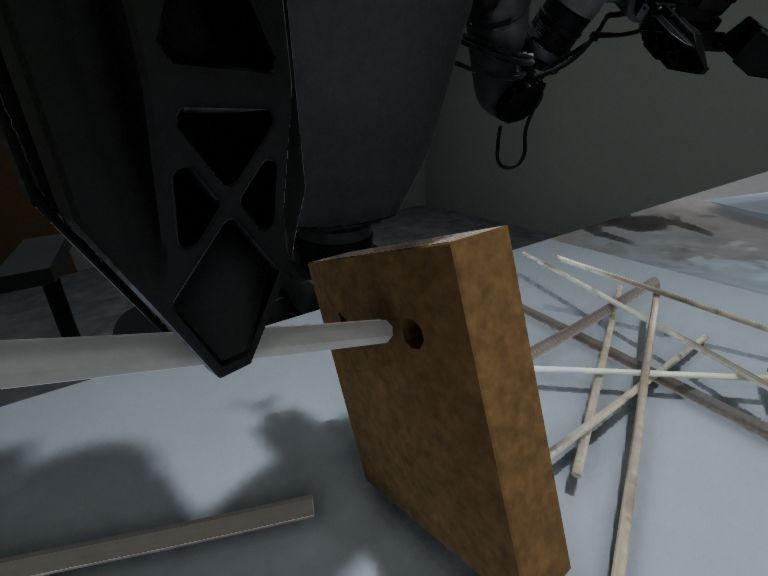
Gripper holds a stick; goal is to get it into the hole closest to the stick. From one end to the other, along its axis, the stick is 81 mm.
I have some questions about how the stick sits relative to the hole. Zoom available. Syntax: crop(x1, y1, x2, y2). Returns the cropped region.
crop(290, 230, 470, 410)
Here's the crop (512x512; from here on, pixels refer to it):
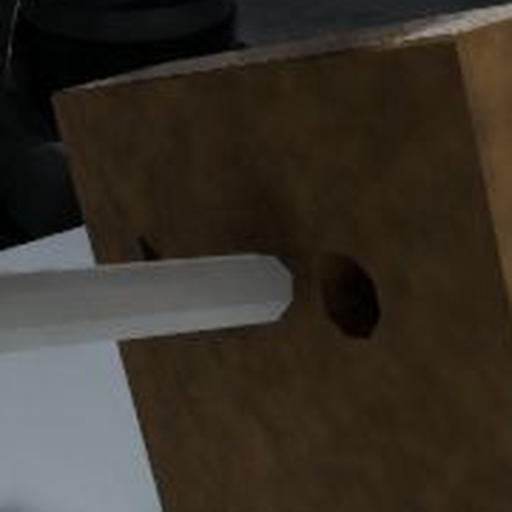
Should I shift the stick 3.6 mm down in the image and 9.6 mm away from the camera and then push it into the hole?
Not yet. That move goes the wrong way. Swing the stick's back end 11 degrees down in the image and 23 degrees away from the camera, pivoting on its leading end. Shift the stick 3.6 mm down in the image and 9.6 mm towards the camera. Then guide it straight in.
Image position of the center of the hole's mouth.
(348,297)
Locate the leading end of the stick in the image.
(263,289)
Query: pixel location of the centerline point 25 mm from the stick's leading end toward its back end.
(50,305)
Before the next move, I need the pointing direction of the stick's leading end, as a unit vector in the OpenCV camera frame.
[0.63, 0.04, 0.77]
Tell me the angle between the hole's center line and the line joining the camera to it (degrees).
57 degrees
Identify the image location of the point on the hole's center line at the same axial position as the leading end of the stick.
(330,304)
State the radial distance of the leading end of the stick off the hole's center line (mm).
10.2 mm
